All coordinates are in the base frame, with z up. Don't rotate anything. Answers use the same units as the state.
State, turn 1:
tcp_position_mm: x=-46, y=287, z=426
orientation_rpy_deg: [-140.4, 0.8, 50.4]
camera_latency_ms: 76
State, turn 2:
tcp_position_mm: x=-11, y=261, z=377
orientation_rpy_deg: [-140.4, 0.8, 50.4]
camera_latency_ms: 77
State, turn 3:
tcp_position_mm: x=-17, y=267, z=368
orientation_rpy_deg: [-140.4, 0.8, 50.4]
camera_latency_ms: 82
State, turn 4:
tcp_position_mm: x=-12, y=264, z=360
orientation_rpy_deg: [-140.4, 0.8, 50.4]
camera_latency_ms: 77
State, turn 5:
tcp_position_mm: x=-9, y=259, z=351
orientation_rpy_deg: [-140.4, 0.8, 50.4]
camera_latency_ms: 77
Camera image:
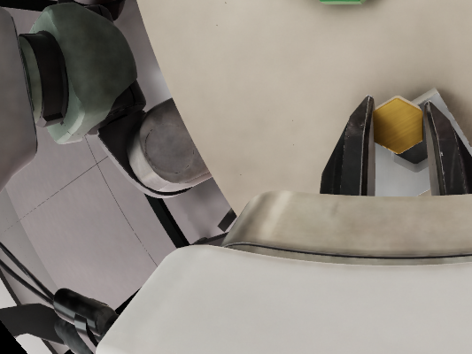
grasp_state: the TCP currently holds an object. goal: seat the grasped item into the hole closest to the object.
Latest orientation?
[-140.4, 0.8, 50.4]
